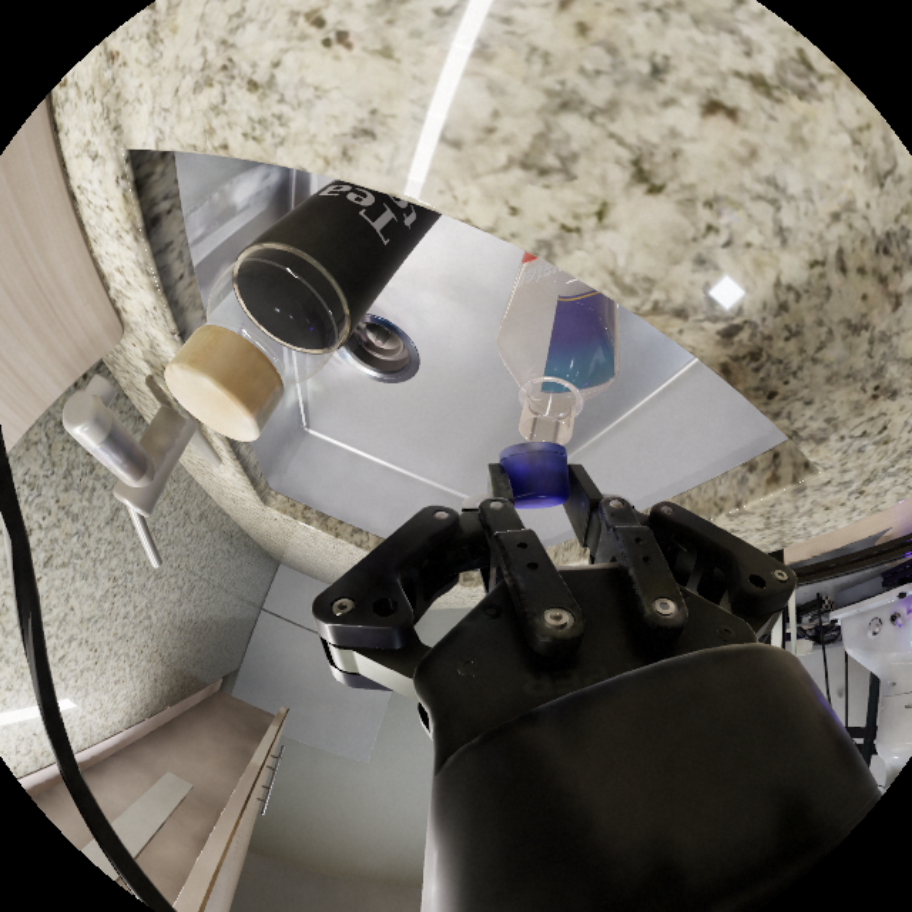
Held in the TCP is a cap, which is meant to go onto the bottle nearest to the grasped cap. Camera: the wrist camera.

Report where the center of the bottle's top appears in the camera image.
[545, 431]
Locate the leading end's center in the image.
[532, 453]
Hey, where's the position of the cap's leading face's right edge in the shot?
[566, 451]
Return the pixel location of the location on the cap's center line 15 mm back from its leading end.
[535, 485]
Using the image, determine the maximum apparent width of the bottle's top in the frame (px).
54 px
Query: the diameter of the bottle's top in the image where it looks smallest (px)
32 px
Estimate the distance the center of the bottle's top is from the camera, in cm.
17.5 cm
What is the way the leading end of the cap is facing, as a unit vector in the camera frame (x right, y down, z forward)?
[-0.01, -0.95, 0.31]
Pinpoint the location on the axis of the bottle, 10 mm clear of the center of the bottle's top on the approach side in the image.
[541, 449]
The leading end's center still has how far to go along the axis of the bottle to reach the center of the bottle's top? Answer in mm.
11.5 mm
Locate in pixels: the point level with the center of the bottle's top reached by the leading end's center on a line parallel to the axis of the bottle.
[537, 432]
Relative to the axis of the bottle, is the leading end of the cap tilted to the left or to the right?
Left
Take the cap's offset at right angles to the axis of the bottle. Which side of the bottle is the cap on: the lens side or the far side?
the far side
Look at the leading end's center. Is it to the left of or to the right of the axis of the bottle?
Left
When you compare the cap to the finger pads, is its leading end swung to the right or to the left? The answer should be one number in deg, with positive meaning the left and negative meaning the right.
0.8
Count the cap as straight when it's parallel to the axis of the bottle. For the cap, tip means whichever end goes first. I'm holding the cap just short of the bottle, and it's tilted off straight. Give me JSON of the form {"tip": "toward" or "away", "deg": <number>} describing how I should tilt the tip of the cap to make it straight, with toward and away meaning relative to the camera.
{"tip": "away", "deg": 13.5}
